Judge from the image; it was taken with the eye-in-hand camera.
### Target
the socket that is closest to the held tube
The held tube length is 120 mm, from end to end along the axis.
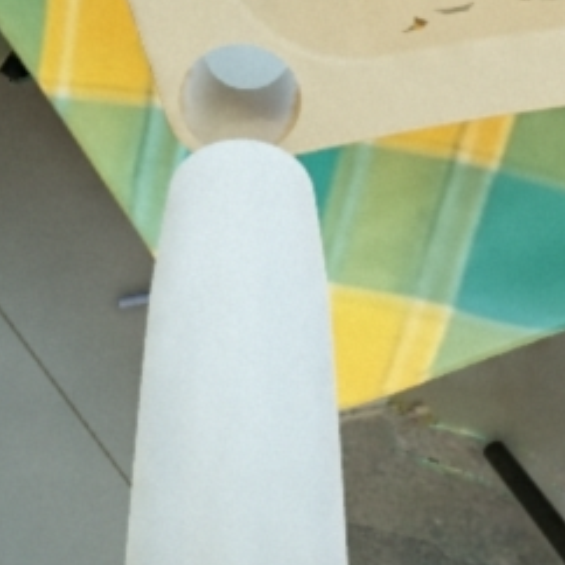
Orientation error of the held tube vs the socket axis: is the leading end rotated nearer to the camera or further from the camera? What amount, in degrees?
15.1° nearer
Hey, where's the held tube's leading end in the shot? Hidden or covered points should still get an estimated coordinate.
[241, 195]
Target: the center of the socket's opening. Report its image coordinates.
[239, 100]
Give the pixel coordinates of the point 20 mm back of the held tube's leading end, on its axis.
[239, 320]
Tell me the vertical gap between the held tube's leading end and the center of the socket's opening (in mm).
35.6
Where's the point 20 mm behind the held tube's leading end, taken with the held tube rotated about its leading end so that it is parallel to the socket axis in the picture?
[231, 273]
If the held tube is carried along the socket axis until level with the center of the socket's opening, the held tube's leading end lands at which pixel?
[252, 103]
